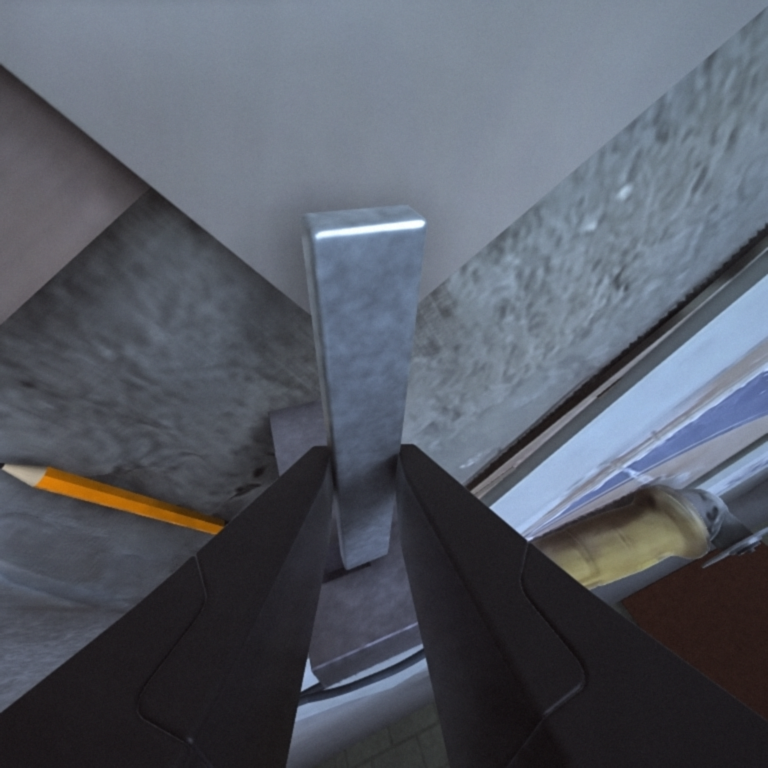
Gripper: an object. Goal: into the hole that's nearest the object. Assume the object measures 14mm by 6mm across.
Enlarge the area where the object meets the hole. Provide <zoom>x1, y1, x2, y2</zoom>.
<zoom>250, 460, 430, 640</zoom>
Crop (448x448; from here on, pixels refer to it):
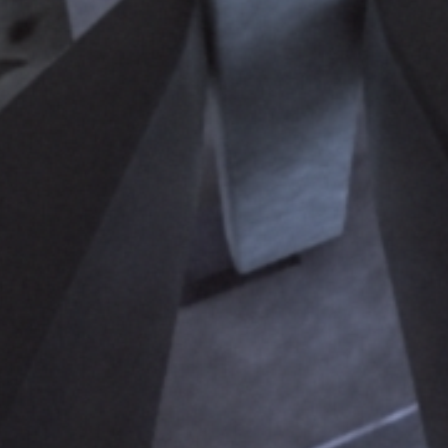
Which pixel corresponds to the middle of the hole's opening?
(235, 241)
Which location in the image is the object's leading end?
(284, 232)
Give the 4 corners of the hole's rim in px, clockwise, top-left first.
(154, 226), (292, 177), (318, 256), (172, 312)
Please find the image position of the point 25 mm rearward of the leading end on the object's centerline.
(284, 141)
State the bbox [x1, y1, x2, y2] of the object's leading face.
[223, 190, 345, 278]
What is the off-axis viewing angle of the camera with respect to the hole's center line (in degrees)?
21.1
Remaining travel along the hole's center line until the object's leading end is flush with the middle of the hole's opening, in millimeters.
2 mm
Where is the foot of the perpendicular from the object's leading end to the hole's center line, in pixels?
(234, 234)
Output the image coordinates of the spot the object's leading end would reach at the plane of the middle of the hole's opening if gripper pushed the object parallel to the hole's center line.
(285, 239)
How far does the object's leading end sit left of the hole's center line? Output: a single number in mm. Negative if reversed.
-6
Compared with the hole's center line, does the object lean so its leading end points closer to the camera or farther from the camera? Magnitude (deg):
0.9° farther
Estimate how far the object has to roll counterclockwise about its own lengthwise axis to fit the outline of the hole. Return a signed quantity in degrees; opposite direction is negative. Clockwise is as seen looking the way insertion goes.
-1.5
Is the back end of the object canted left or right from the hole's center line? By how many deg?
1.5° right
